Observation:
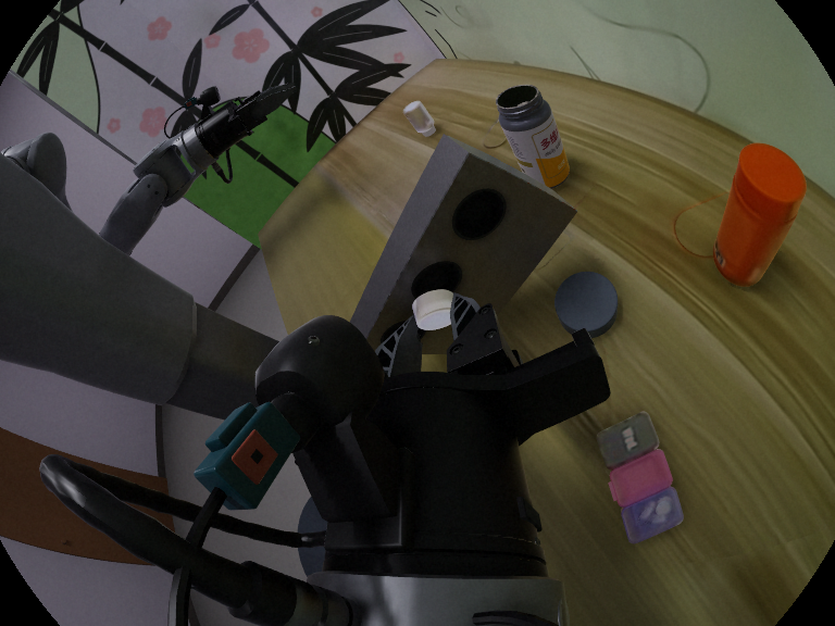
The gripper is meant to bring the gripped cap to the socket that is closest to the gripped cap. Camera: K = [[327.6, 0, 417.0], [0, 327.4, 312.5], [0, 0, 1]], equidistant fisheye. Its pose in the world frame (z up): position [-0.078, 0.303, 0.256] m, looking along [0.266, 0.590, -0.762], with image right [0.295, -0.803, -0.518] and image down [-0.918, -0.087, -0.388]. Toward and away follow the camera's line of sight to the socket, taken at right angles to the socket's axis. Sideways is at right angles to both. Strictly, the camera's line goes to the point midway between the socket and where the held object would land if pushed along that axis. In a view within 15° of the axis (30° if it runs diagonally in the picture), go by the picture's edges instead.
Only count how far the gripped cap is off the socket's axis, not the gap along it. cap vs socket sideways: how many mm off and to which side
8.0 mm, left
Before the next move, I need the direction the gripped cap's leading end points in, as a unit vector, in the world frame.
[0.84, 0.54, 0.11]
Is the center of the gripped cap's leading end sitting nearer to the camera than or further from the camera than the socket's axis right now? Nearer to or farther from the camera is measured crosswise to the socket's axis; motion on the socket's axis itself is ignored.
further
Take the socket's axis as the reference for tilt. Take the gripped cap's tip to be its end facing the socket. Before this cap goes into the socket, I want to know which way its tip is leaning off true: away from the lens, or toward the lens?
Toward the lens
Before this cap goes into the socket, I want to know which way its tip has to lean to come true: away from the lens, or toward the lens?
Away from the lens
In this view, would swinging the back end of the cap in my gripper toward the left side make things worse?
Yes
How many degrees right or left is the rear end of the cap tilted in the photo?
10° left.
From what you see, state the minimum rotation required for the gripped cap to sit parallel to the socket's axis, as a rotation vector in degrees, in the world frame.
[-4, 4, 11]
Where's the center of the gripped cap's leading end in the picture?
[433, 301]
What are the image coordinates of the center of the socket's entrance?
[437, 282]
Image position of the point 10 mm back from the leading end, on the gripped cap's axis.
[437, 314]
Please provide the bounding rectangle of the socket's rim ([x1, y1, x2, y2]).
[414, 263, 459, 300]
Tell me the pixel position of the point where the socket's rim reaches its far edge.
[444, 295]
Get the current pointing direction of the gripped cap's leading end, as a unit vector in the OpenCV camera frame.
[-0.24, -0.86, 0.46]
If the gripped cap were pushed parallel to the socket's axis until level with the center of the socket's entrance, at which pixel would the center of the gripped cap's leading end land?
[430, 295]
